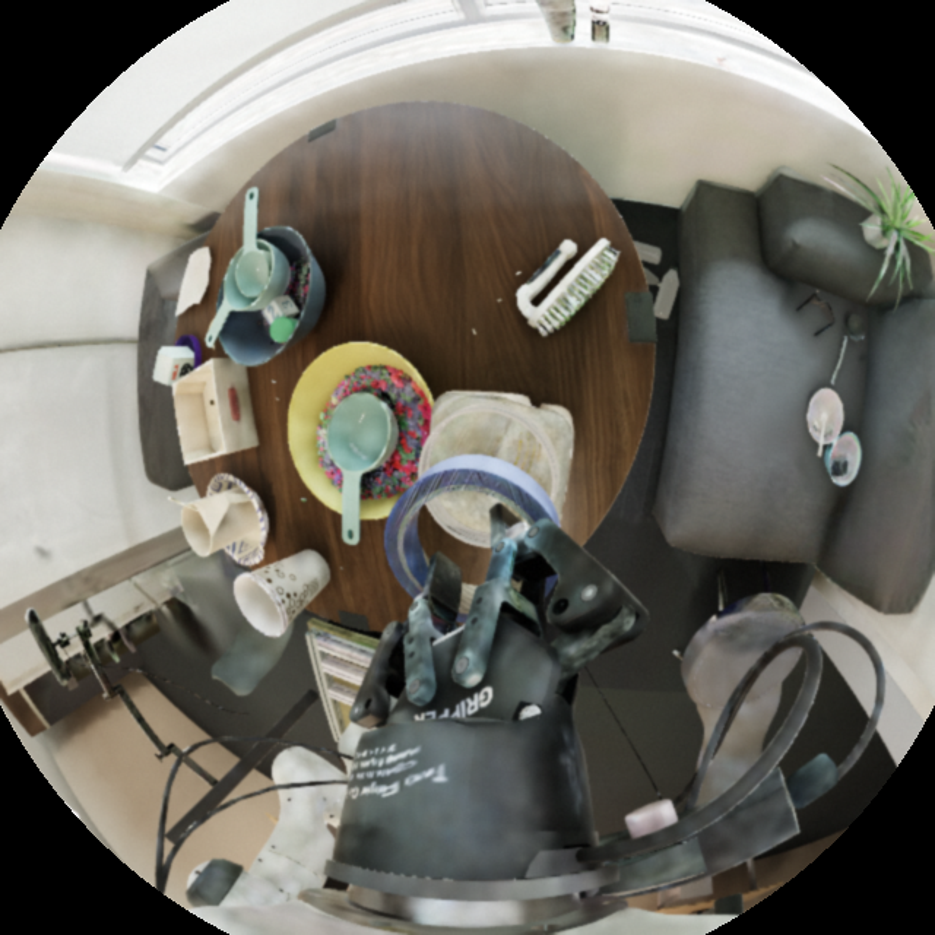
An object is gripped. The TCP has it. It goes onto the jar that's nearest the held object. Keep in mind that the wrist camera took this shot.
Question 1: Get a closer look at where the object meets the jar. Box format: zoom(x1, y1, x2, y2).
zoom(280, 350, 630, 700)
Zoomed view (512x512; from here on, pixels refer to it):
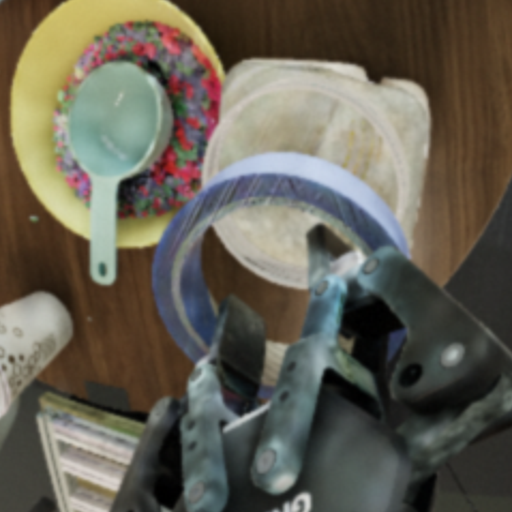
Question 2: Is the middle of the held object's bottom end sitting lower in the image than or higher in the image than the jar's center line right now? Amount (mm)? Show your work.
Leading end at (288, 269), jar at (297, 191)
Gap along the axis ≈ 12.9 mm
Pushed straight on, it lands at (295, 258)
Its miss has a component of 67.5 px down in the image
Scale that way ≈ 2.27 px/mm
Offset = 67.5 / 2.27 = 29.7 mm
Answer: lower, 29.7 mm
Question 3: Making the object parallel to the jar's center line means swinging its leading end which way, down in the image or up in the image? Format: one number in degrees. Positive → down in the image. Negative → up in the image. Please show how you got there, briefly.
Leading end at (288, 269)
20 mm back along its center line: (279, 294)
If it were straight, that would be at (274, 289)
The difference has a component of 4.7 px down in the image
At about 2.42 px/mm, that's 4.7 / 2.42 = 1.9 mm
Its tail end leans asin(1.9 / 20) = 5° that way, so its leading end points up in the image
Answer: 5
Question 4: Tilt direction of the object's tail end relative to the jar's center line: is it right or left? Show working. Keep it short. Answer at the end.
Leading end at (288, 269)
20 mm back along its center line: (279, 294)
If it were straight, that would be at (274, 289)
The difference has a component of 4.8 px right
At about 2.61 px/mm, that's 4.8 / 2.61 = 1.8 mm
Its tail end leans asin(1.8 / 20) = 5° that way, so its leading end points left
Answer: right
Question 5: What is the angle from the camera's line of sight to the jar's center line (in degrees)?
19°
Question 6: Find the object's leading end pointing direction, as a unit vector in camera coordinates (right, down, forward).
[0.19, -0.30, 0.94]
